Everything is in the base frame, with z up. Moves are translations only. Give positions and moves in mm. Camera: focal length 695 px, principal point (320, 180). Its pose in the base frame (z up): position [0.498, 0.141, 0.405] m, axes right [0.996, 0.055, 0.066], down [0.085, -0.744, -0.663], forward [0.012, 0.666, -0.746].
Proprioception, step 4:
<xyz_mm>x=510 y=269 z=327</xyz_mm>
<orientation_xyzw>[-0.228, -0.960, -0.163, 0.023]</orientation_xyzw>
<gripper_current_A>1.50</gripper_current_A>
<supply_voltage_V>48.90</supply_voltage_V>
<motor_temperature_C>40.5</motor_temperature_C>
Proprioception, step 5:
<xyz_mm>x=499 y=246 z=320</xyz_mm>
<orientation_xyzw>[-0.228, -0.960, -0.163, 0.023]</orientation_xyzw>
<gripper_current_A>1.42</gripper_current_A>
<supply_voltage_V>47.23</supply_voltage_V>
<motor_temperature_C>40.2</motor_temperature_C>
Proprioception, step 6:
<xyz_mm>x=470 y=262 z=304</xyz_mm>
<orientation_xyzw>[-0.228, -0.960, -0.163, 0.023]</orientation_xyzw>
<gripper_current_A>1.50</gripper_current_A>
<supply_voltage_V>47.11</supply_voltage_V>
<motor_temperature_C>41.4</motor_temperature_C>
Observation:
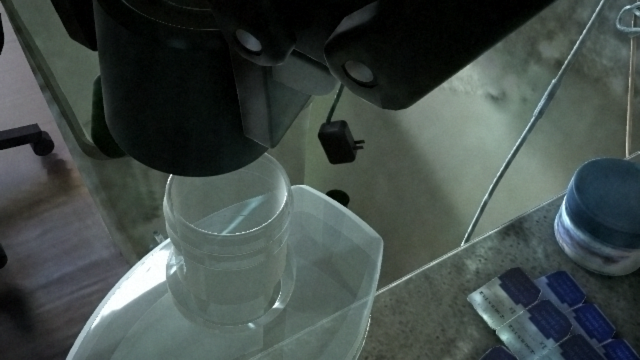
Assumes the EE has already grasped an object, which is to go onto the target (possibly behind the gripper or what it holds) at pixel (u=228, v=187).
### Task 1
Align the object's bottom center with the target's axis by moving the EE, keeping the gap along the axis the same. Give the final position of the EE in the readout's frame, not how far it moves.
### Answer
x=477 y=265 z=304
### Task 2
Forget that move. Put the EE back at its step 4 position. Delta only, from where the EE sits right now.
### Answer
x=40 y=7 z=23
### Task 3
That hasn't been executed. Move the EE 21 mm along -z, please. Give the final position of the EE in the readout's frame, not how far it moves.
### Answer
x=470 y=262 z=283
